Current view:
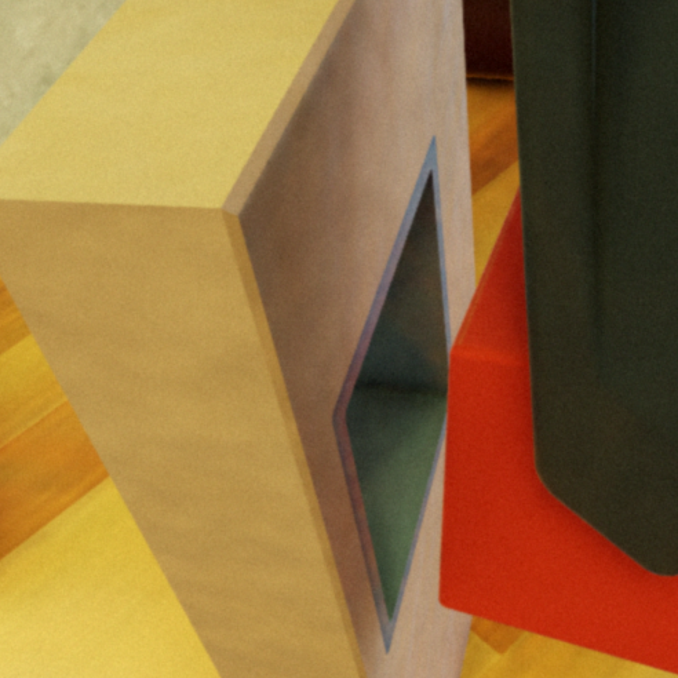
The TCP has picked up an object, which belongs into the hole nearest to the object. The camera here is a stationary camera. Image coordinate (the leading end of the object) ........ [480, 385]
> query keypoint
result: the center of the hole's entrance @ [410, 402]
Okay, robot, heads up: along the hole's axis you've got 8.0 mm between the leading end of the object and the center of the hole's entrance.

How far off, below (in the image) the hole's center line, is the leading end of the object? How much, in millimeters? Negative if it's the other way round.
-2.5
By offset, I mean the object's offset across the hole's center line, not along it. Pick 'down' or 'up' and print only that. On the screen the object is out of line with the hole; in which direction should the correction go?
down
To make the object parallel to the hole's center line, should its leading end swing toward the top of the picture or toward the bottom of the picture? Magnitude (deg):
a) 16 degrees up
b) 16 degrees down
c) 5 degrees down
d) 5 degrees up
c
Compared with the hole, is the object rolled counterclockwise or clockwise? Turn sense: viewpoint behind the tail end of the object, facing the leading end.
clockwise
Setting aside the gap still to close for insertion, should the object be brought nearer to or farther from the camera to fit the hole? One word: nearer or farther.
farther
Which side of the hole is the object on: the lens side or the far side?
the lens side
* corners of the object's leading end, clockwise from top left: [526, 161], [500, 407], [435, 607], [447, 347]
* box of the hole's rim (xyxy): [344, 166, 450, 626]
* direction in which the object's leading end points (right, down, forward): [-0.90, -0.18, 0.39]
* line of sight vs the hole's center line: 78 degrees
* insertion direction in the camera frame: [-0.91, -0.10, 0.40]
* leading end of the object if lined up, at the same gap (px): [488, 412]
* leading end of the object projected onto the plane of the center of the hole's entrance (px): [395, 375]
